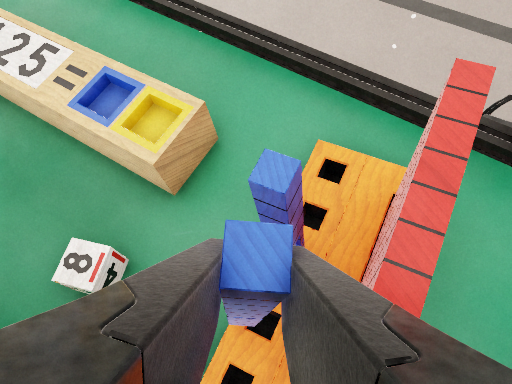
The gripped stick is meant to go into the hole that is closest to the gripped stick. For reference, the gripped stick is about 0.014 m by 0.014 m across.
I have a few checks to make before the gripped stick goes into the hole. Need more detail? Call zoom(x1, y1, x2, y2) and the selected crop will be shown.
zoom(190, 280, 290, 380)
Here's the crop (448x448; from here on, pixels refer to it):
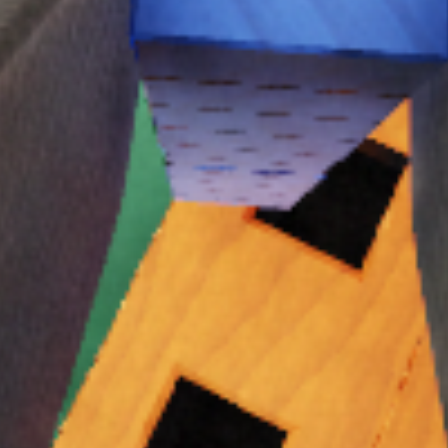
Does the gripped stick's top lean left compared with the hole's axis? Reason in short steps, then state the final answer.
Bottom at [237, 142]
50 mm back along its center line: [248, 99]
If it were straight, that would be at [154, 52]
The difference has a component of 92.5 px right
At about 10.63 px/mm, that's 92.5 / 10.63 = 8.7 mm
Its top leans asin(8.7 / 50) = 10° that way, so its bottom points left
Final answer: No
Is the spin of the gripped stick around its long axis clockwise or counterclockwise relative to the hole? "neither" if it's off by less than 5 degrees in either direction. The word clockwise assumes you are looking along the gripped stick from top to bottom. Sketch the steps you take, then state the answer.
Across its bottom, its midline runs from [178, 138] to [295, 147]
Matched to the hole, that would run from [184, 116] to [290, 169]
So it's rolled about 22° counterclockwise
Final answer: Counterclockwise
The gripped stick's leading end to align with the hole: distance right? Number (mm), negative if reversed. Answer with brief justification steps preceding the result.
Bottom at [237, 142], hole at [330, 185]
Gap along the axis ≈ 21.8 mm
Pushed straight in, it lands at [262, 171]
Its miss has a component of 68.0 px left
Scale that way ≈ 7.66 px/mm
Offset = 68.0 / 7.66 = 8.9 mm
Final answer: 8.9
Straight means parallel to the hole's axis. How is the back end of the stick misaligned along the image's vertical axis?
Tilted down
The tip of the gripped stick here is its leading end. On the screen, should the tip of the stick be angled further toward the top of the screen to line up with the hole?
No
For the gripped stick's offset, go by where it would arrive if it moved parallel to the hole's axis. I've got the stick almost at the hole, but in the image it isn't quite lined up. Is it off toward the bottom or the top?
top
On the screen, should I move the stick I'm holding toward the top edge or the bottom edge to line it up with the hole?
bottom
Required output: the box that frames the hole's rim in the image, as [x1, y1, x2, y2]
[246, 99, 414, 275]
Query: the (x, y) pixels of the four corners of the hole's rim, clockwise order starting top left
[301, 99], [414, 153], [361, 275], [246, 218]
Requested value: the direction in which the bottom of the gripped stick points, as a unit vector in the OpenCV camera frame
[-0.05, 0.37, 0.93]
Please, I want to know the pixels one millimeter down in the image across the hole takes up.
8.1
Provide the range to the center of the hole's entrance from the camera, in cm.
23.7 cm
